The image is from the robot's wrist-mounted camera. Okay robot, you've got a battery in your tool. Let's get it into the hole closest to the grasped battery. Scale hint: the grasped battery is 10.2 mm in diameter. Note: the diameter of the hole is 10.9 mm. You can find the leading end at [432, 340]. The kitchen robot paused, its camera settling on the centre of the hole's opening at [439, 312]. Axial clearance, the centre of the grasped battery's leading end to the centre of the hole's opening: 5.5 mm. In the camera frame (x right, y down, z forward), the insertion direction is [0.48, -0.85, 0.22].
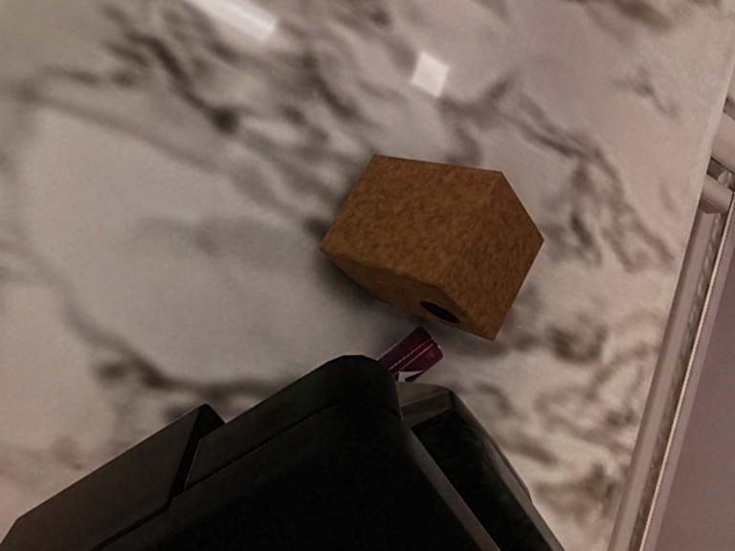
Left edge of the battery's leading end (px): [420, 325]
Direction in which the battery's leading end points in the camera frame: [0.79, -0.60, 0.14]
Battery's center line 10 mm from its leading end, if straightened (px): [414, 375]
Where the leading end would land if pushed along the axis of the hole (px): [442, 322]
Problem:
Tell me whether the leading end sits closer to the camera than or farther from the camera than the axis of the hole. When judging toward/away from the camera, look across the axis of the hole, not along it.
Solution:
Farther
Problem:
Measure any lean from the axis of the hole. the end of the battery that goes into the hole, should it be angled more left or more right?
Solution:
left
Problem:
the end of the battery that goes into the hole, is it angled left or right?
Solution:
right
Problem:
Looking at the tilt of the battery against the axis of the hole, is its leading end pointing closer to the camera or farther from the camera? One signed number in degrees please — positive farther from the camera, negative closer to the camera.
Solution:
-1
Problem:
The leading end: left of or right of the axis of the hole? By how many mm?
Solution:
1.7 mm right
